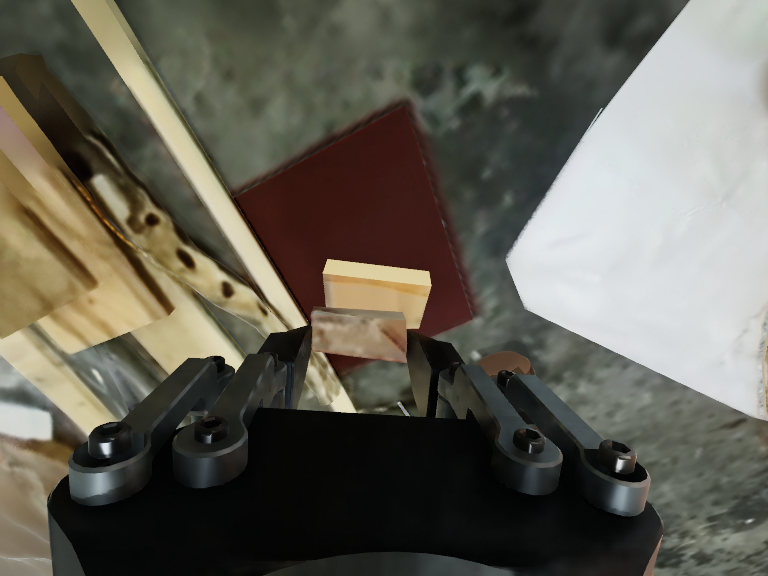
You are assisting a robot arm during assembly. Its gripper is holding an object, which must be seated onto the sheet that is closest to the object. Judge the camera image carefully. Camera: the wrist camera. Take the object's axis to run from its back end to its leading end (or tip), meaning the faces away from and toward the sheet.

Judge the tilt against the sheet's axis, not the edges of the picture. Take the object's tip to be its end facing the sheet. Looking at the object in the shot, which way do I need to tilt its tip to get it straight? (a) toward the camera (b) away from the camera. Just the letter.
a
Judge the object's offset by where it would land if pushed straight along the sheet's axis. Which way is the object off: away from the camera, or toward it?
away
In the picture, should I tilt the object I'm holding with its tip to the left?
No
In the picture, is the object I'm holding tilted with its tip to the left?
Yes
